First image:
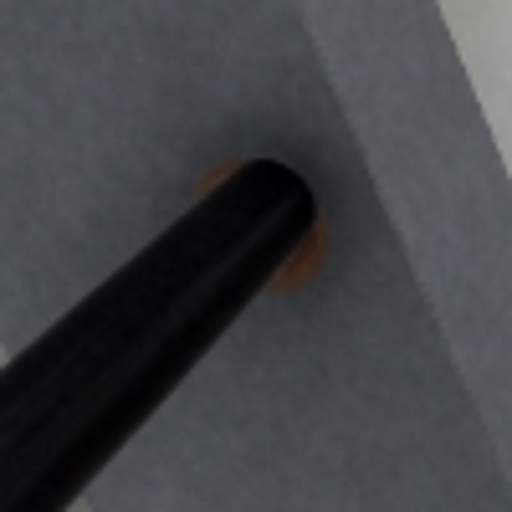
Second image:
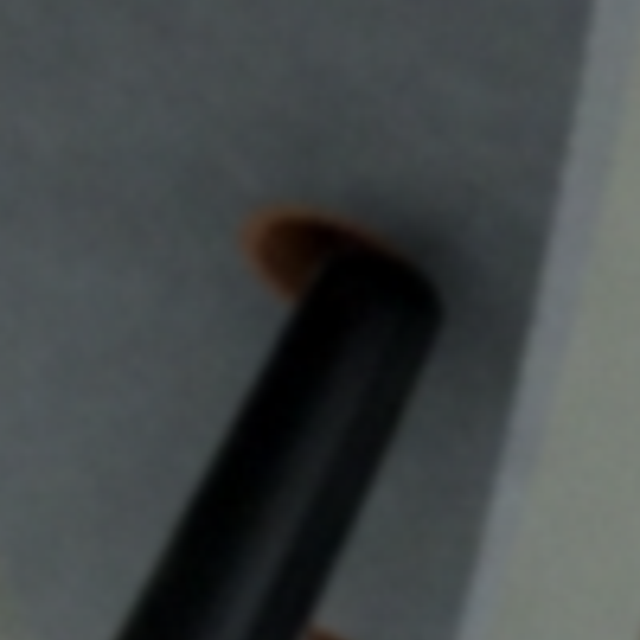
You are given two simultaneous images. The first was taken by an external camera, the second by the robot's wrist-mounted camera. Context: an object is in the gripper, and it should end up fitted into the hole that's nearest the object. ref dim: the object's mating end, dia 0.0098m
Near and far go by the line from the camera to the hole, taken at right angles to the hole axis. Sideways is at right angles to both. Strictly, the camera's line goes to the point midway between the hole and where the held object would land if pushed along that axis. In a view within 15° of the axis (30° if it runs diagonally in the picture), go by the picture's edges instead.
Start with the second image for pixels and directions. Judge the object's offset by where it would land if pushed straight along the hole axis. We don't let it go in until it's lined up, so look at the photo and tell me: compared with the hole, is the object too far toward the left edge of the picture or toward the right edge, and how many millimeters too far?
Toward the right edge, 3.3 mm

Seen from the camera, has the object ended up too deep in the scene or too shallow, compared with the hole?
Too shallow

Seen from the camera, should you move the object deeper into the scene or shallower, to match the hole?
Deeper

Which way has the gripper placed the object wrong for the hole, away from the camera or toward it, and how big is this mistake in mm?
Toward the camera, 3.5 mm.
